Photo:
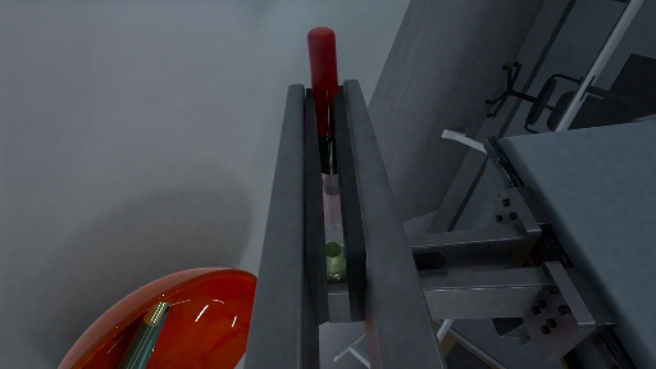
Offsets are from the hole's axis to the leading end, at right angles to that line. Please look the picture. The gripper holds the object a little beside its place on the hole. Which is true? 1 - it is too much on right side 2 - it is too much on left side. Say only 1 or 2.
1
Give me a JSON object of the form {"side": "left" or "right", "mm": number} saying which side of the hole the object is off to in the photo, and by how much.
{"side": "right", "mm": 2.2}
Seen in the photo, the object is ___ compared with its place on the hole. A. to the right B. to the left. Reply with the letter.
A
